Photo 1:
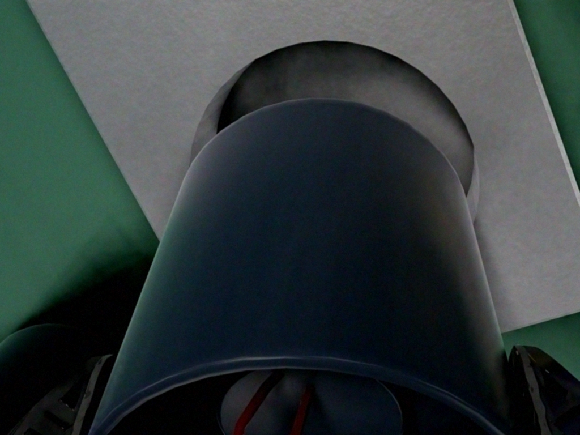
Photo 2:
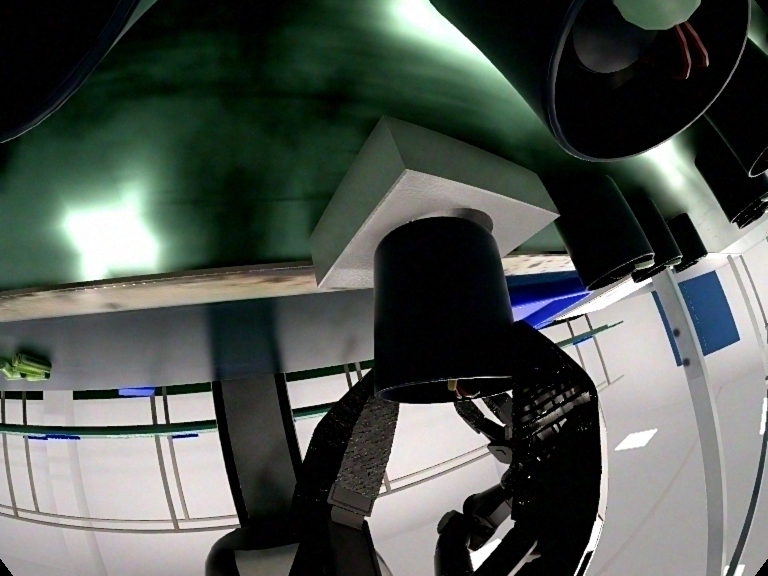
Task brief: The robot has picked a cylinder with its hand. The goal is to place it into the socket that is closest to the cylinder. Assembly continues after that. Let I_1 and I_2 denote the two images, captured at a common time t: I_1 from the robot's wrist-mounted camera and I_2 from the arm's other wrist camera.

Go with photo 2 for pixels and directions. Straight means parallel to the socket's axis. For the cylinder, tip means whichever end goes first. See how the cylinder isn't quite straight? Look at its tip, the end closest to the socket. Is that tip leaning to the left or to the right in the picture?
Right

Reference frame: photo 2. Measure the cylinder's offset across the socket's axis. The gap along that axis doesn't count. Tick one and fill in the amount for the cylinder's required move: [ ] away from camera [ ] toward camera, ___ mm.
Away from camera, 5.3 mm

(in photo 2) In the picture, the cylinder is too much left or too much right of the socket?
Too much left

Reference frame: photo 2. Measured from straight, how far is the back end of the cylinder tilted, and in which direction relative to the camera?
10°, toward the camera
